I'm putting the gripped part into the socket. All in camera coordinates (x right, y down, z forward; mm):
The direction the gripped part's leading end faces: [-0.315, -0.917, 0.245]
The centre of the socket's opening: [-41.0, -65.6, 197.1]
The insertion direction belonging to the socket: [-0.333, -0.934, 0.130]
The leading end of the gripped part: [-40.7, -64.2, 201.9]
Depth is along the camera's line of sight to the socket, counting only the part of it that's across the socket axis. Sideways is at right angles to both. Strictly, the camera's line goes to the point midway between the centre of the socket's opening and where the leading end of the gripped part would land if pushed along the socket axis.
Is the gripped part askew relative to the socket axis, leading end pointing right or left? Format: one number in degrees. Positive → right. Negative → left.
+1
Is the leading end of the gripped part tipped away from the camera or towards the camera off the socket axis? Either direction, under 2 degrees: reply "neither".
away
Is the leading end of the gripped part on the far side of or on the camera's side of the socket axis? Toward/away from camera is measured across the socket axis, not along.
far side
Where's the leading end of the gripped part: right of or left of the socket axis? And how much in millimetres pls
0.2 mm right
